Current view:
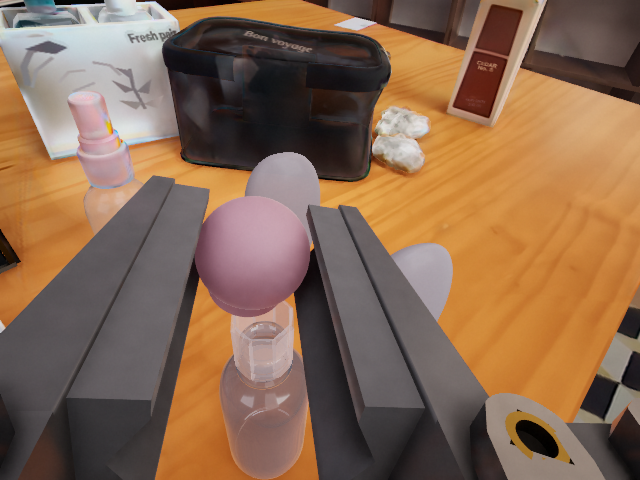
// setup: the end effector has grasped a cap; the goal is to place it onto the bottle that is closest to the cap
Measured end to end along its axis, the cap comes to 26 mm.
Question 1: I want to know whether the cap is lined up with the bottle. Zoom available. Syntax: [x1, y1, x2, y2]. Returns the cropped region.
[120, 130, 400, 410]
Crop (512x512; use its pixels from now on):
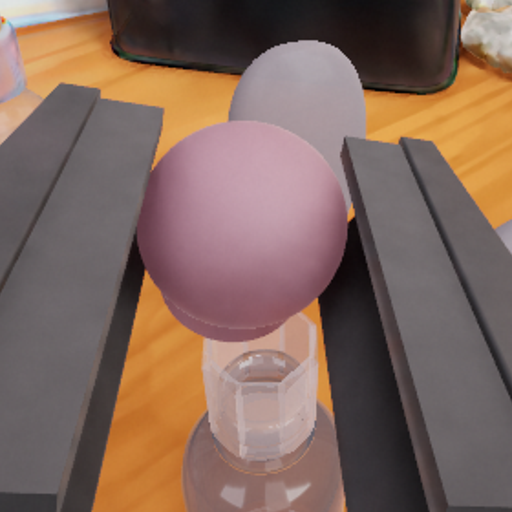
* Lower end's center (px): (232, 278)
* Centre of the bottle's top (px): (260, 340)
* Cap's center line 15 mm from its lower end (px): (246, 214)
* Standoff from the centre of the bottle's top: 16.3 mm
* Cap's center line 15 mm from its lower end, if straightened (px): (225, 197)
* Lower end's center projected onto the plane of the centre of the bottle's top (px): (237, 349)
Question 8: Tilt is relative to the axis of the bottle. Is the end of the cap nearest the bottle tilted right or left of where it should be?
left
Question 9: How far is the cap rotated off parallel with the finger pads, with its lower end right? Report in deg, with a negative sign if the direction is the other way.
0
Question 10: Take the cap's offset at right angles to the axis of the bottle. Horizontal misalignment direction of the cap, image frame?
left
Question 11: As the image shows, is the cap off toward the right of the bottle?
No
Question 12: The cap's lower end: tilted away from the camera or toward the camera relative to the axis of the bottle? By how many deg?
11 deg away
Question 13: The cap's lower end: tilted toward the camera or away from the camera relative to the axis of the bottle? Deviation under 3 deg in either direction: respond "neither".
Away
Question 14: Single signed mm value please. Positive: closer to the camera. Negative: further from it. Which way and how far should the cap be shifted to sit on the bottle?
-1.3
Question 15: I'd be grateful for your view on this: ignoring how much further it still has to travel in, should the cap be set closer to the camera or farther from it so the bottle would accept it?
farther
